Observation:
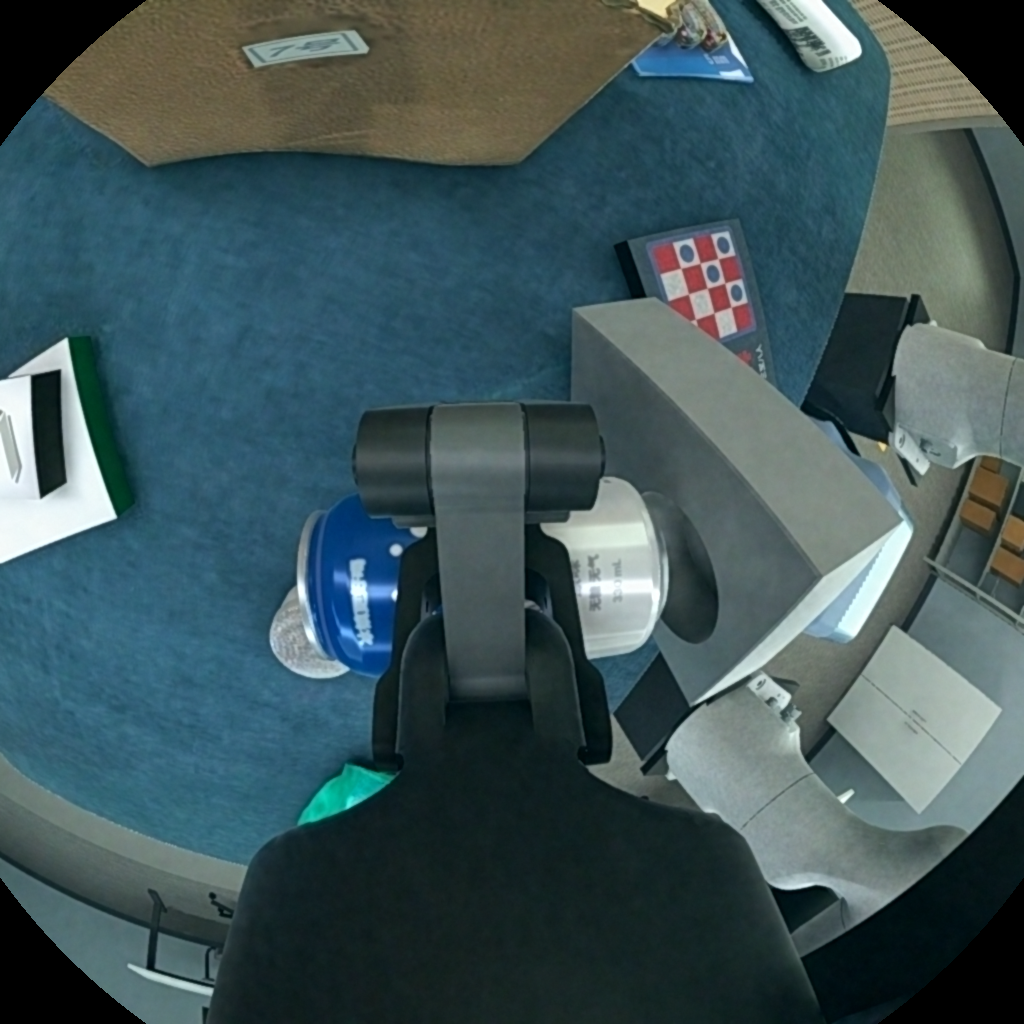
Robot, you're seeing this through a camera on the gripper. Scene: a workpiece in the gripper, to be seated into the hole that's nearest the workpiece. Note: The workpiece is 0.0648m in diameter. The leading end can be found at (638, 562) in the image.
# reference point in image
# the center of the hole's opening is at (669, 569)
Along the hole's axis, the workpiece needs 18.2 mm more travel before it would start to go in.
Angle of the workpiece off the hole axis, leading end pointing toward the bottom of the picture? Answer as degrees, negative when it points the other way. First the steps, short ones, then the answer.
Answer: Leading end at (638, 562)
50 mm back along its center line: (506, 575)
If it were straight, that would be at (512, 608)
The difference has a component of 33.5 px toward the top of the picture
At about 2.85 px/mm, that's 33.5 / 2.85 = 11.8 mm
Its back end leans asin(11.8 / 50) = 14° that way, so its leading end points toward the bottom of the picture
Answer: 14

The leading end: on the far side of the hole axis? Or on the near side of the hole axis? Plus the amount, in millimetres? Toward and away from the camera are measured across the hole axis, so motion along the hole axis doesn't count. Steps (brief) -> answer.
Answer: Leading end at (638, 562), hole at (669, 569)
Gap along the axis ≈ 18.2 mm
Pushed straight in, it lands at (677, 547)
Its miss has a component of 16.0 px to the near side
Scale that way ≈ 1.12 px/mm
Offset = 16.0 / 1.12 = 14.3 mm
Answer: 14.3 mm to the near side

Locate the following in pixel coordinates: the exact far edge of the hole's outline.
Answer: (640, 579)

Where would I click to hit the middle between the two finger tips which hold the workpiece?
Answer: (486, 562)

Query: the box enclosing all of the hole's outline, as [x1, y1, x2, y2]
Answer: [630, 491, 718, 643]

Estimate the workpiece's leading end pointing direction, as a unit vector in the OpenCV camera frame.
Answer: [0.99, -0.06, 0.14]

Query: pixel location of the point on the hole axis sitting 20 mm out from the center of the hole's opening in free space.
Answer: (628, 586)
